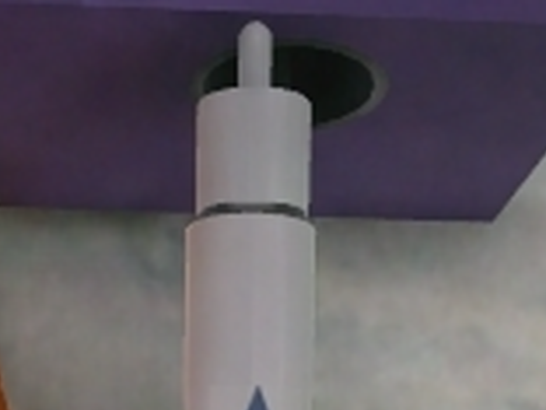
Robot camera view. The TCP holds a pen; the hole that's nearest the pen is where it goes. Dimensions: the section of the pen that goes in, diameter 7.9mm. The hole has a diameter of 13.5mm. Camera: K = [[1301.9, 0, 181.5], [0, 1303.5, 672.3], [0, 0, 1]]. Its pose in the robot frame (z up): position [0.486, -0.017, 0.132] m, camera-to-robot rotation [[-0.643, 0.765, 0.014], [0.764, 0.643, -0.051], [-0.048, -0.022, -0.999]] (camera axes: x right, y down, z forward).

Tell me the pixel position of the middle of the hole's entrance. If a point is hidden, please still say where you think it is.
(288, 89)

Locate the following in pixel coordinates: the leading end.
(255, 23)

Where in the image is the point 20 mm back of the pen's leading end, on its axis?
(250, 315)

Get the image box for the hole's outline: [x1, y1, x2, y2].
[202, 46, 374, 127]

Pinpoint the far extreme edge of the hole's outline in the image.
(286, 127)

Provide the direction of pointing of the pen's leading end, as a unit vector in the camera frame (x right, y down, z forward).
[0.01, -1.00, -0.10]

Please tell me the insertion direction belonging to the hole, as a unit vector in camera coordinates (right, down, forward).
[0.01, -1.00, 0.02]

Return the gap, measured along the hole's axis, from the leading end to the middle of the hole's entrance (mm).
0.9 mm

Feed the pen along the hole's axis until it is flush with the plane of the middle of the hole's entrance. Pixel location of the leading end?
(255, 11)

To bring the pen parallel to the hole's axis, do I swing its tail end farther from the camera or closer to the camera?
closer

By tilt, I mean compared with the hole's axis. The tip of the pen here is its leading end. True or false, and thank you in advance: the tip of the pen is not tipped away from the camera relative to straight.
True

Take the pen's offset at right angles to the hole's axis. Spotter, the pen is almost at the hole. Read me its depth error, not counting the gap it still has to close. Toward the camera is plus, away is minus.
+11.8 mm

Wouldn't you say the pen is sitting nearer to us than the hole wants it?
Yes

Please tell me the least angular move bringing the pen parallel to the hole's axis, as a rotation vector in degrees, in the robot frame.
[4, -5, 0]

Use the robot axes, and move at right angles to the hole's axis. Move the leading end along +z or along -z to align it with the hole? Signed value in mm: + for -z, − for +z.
11.8

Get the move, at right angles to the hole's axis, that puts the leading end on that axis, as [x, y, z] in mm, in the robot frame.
[-1.7, 2.1, -11.8]

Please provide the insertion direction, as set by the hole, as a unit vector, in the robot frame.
[-0.77, -0.63, 0.00]
